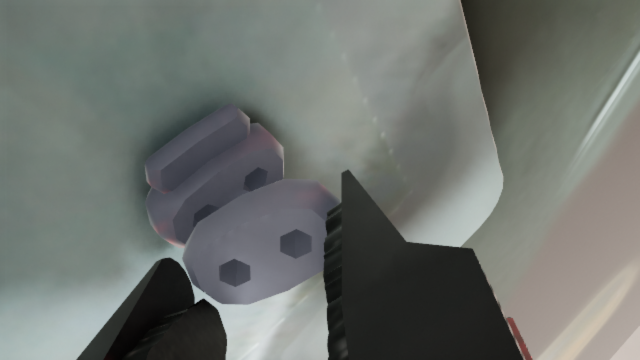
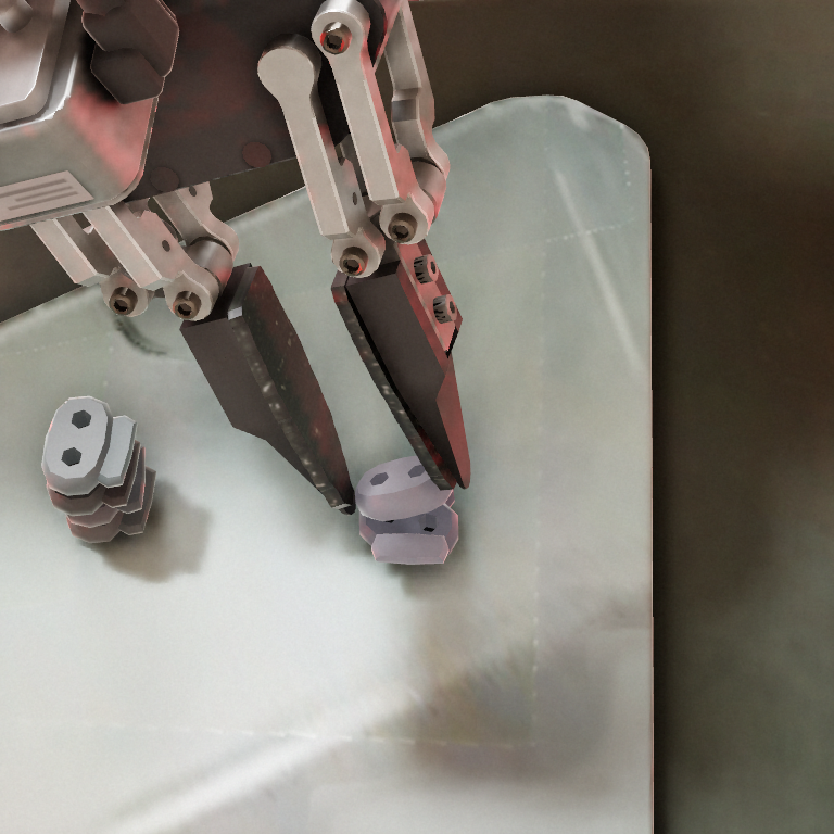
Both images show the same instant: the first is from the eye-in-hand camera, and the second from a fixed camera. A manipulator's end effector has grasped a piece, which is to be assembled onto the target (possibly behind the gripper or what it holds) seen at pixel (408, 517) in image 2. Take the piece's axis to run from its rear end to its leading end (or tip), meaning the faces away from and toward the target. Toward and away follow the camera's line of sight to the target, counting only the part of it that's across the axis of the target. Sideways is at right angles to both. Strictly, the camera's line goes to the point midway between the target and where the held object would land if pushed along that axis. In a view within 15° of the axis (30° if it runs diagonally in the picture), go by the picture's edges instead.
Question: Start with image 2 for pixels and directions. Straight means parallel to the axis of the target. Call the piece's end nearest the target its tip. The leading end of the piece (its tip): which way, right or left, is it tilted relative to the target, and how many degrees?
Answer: Right, 21.2°
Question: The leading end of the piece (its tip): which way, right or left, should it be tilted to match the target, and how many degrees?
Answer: Left, 21.2°
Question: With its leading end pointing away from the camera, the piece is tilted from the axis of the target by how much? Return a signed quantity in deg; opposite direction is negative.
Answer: -30.0
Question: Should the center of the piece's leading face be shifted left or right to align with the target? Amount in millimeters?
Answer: Left, 0.7 mm
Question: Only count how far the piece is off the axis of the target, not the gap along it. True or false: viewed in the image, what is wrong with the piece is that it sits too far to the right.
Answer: True
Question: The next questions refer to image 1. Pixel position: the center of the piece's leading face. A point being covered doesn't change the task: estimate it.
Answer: (265, 227)
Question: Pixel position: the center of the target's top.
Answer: (230, 198)
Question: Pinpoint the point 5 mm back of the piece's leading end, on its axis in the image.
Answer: (265, 248)
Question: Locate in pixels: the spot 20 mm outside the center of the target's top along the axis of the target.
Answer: (314, 285)
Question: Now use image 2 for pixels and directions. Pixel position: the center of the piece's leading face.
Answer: (411, 500)
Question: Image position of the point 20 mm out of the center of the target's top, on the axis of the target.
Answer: (407, 478)
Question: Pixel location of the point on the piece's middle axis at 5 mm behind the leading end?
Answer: (402, 482)
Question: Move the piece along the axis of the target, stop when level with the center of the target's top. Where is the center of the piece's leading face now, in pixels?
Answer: (411, 516)
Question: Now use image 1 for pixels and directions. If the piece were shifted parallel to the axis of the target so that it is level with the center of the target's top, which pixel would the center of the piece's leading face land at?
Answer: (233, 193)
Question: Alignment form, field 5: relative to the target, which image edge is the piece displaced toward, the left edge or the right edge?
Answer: Right edge
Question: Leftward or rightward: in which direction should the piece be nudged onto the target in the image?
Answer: Leftward
